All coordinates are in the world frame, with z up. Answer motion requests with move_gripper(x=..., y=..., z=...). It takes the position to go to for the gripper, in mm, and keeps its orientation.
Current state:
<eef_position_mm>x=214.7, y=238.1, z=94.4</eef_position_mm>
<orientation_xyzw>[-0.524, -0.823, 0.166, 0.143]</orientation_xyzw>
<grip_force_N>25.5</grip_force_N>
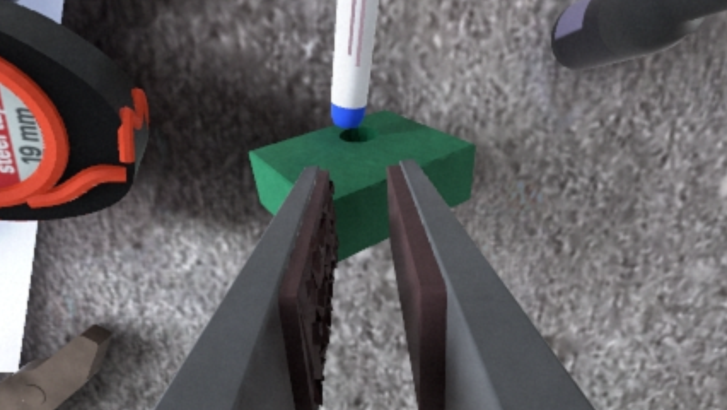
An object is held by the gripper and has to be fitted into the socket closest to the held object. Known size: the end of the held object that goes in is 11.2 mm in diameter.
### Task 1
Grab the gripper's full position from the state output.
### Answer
x=214.7, y=238.1, z=94.4
